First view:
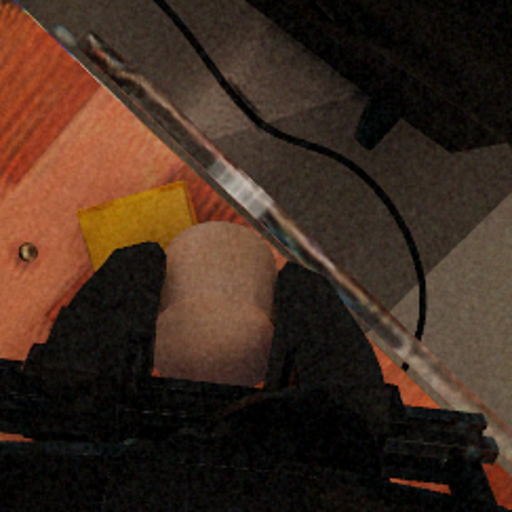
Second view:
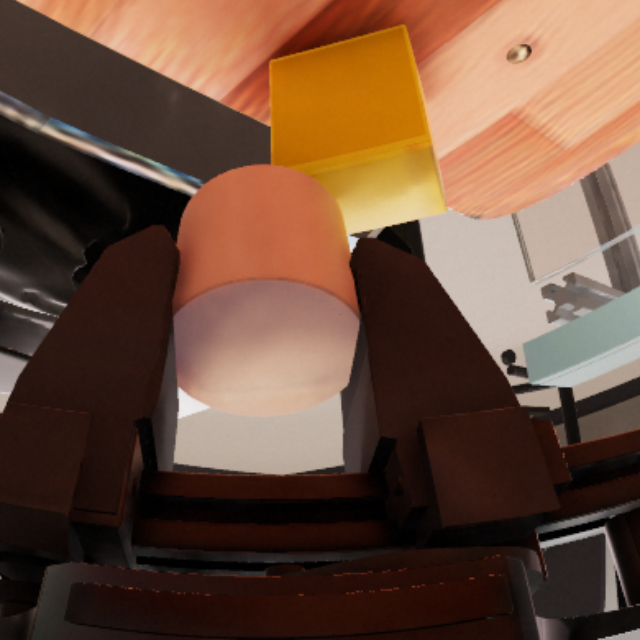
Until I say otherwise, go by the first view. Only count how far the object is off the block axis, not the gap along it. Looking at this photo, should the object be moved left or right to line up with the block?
It should be moved left.

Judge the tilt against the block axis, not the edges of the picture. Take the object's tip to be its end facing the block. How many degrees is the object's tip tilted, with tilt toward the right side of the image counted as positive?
2°

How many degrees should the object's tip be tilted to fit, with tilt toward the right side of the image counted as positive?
-2°

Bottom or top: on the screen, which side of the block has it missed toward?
bottom

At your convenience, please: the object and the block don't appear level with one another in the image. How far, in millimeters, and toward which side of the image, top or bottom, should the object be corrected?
Toward the top, 5 mm

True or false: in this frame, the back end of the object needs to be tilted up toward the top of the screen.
True

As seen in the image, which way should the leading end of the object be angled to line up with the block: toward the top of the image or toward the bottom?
bottom

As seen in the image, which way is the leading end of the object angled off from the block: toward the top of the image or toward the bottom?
top
